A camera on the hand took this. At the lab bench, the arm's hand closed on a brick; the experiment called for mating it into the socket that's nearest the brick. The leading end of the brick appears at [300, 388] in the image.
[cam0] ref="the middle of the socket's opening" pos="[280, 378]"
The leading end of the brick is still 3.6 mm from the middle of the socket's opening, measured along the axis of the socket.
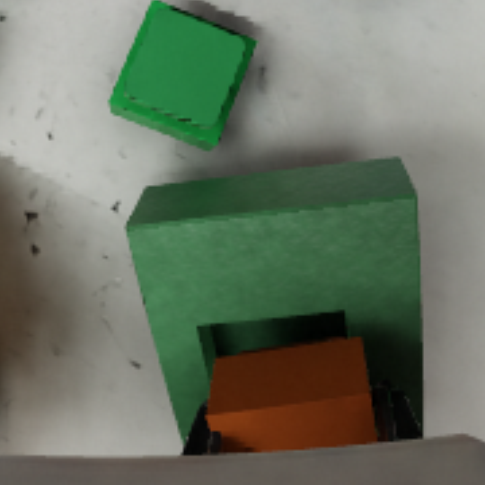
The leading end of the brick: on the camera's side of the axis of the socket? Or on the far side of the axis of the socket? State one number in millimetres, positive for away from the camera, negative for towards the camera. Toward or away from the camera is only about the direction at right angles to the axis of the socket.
0

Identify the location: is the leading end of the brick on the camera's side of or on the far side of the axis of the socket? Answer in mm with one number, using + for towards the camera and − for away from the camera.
0

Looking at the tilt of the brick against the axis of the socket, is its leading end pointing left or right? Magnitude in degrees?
1° right

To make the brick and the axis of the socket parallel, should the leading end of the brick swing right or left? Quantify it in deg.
1° left

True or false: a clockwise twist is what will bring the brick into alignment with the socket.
True

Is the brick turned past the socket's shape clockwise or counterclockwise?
counterclockwise

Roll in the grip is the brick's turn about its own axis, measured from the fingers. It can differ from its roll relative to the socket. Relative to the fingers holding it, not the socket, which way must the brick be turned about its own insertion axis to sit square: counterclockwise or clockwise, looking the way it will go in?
Clockwise

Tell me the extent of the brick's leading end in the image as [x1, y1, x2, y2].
[230, 333, 364, 436]

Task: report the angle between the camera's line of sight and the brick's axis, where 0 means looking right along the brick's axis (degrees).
39

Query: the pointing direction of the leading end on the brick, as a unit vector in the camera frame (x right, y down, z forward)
[0.01, -0.39, 0.92]

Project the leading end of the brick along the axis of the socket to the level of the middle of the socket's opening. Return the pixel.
[299, 378]

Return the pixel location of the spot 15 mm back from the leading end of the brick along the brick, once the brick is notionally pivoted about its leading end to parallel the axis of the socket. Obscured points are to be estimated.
[301, 431]
